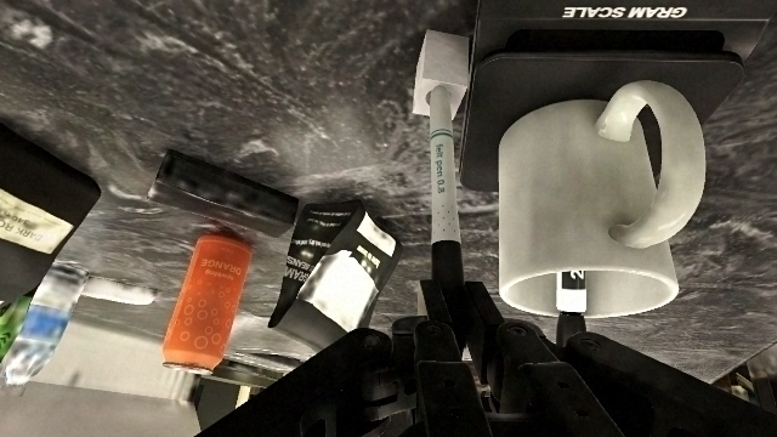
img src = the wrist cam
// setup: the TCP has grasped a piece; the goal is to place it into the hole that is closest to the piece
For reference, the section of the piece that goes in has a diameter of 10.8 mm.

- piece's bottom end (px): [439, 88]
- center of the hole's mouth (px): [439, 98]
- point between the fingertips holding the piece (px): [448, 302]
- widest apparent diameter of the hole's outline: 28 px
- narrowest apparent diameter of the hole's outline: 20 px
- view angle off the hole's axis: 47°
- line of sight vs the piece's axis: 47°
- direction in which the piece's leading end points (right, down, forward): [0.02, -0.90, 0.44]
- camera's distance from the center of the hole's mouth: 23.3 cm
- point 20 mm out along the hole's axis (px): [437, 128]
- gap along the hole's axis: 1.0 mm
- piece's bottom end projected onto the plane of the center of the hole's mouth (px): [439, 87]

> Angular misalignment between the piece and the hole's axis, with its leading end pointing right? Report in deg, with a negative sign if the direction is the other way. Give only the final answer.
-5

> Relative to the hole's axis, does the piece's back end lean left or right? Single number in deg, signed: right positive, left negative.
5

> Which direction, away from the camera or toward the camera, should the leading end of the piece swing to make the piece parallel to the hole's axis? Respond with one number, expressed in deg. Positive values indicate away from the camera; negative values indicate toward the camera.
1

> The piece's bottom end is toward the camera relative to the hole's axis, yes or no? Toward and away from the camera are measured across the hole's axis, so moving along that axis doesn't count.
yes
